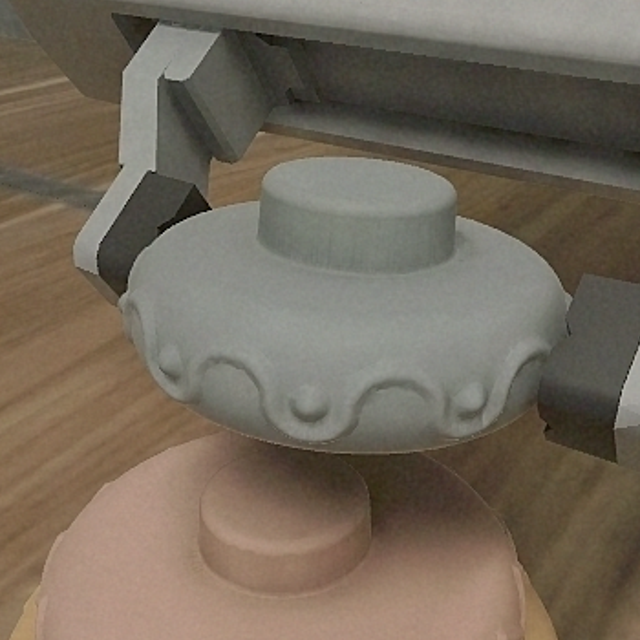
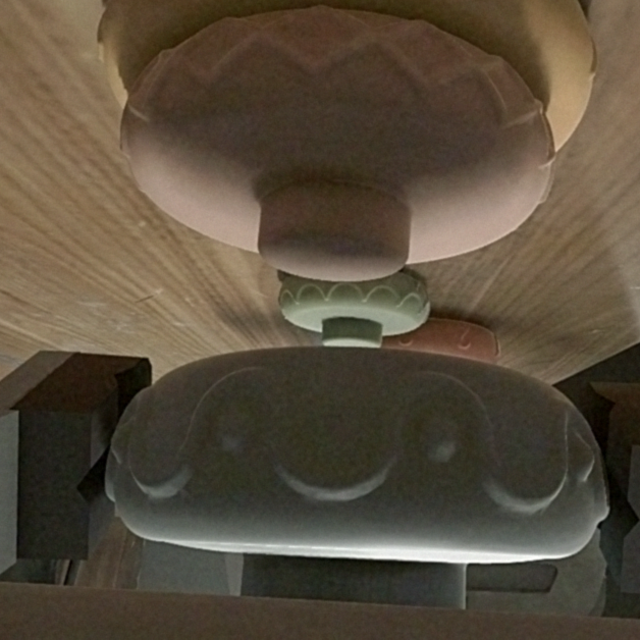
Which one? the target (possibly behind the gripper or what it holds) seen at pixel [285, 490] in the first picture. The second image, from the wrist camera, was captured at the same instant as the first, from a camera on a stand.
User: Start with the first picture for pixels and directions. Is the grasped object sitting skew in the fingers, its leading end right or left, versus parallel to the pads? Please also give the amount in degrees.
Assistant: left, 1 deg
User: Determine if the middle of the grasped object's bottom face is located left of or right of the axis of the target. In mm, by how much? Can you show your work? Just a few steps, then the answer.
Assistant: Leading end at (348, 361), target at (285, 490)
Gap along the axis ≈ 21.2 mm
Pushed straight on, it lands at (345, 480)
Its miss has a component of 60.7 px right
Scale that way ≈ 6.53 px/mm
Offset = 60.7 / 6.53 = 9.3 mm
Answer: right, 9.3 mm
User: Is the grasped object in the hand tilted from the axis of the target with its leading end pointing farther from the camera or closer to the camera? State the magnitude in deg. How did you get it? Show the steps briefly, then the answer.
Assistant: If it were straight, the grasped object would be seen about 61° from end-on
It's seen about 64° from end-on
Its rear end leans 64 - 61 = 3° farther from the camera, so its leading end points closer to the camera
Answer: closer, 3 deg
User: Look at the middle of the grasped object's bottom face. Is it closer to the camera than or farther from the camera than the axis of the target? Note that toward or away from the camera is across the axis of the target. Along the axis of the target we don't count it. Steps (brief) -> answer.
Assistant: The first picture: leading end at (348, 361), target at (285, 490)
The second picture: leading end at (363, 395), target at (332, 261)
Let g be the gap along the axis, d the offset away from the first picture's camera, and s the offset to the right in the first picture
s ≈ 9.3 mm
In the first picture it looks 18.1 mm out along the axis: 0.79 g + 0.61 d - 0.03 s = 18.1
In the second picture it looks 17.9 mm out along the axis: 0.95 g - 0.24 d - 0.19 s = 17.9
Solving: g = 21.3 mm, d = 2.5 mm
Answer: farther
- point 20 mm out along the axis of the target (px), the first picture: (282, 377)
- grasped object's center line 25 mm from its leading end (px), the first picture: (359, 191)
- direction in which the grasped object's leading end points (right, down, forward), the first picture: [-0.08, 0.91, 0.41]
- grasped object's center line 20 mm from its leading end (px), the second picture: (354, 577)
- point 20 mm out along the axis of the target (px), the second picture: (321, 390)
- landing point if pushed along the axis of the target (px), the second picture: (371, 249)
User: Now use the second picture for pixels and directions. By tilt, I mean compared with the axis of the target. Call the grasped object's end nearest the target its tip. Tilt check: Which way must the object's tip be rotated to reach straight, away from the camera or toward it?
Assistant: The tip must be rotated 5° toward the camera.
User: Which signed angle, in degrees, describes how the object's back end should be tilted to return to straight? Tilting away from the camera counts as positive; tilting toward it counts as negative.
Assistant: +5°
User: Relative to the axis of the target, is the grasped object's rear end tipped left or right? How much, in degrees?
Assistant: 0 deg
